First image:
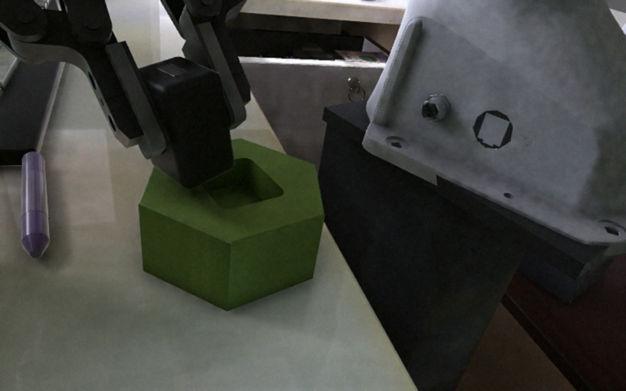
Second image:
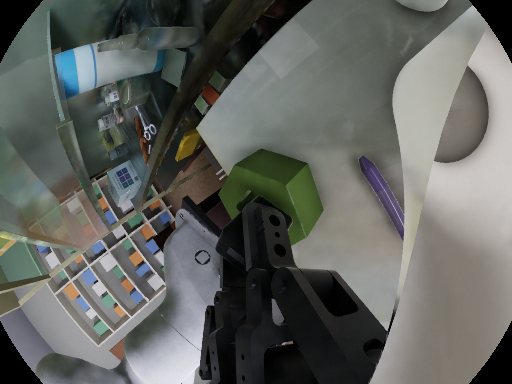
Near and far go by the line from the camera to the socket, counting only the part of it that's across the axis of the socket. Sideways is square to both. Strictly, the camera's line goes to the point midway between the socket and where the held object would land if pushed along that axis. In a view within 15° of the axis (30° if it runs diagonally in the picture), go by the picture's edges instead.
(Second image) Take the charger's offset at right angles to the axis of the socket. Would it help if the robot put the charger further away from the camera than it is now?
Yes
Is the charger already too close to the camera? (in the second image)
Yes
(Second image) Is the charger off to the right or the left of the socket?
It's off to the right.
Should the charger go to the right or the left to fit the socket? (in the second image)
It should go to the left.
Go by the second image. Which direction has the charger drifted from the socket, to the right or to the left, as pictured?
It has drifted to the right.
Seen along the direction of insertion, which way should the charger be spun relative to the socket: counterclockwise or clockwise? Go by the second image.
It should be spun clockwise.
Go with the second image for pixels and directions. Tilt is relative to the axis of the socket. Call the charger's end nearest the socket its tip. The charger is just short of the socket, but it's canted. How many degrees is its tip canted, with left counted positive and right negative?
+3°
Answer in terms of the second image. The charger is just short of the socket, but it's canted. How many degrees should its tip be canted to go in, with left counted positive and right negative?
-3°
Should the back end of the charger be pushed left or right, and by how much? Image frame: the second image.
Left, 3°
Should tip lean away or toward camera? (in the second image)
toward
